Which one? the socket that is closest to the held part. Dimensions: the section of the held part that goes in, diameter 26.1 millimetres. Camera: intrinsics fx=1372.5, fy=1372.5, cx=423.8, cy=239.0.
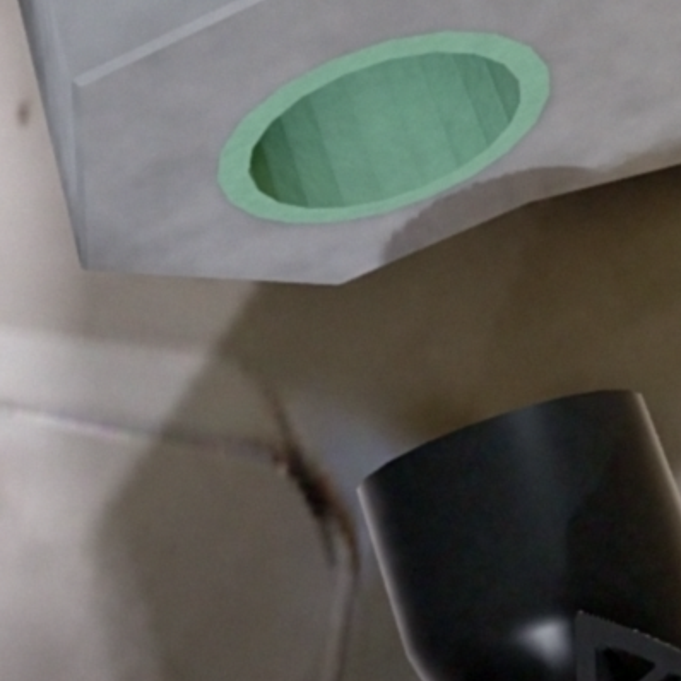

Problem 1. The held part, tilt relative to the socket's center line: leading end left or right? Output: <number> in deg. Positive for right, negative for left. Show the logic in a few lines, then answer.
Leading end at [500, 446]
10 mm back along its center line: [537, 556]
If it were straight, that would be at [538, 554]
The difference has a component of 1.3 px left
At about 11.66 px/mm, that's 1.3 / 11.66 = 0.1 mm
Its tail end leans asin(0.1 / 10) = 1° that way, so its leading end points right
Answer: 1

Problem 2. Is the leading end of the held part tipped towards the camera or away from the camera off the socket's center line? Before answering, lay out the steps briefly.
If it were straight, the held part would be seen about 76° from end-on
It's seen about 80° from end-on
Its tail end leans 80 - 76 = 4° away from the camera, so its leading end points towards the camera
Answer: Towards

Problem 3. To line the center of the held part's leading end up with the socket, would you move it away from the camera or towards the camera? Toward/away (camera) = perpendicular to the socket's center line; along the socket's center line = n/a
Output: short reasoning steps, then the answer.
Leading end at [500, 446], socket at [386, 136]
Gap along the axis ≈ 31.0 mm
Pushed straight in, it lands at [395, 150]
Its miss has a component of 16.2 px away from the camera
Scale that way ≈ 4.77 px/mm
Offset = 16.2 / 4.77 = 3.4 mm
Answer: Towards

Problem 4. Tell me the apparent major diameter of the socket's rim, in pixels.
285 px

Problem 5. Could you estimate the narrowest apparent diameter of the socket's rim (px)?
132 px

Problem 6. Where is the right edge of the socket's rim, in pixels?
[521, 88]

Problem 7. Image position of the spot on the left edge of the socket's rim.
[252, 183]

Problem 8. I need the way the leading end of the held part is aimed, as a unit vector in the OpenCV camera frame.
[-0.30, -0.89, 0.33]

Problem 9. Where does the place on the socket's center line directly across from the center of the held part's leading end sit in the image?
[493, 438]
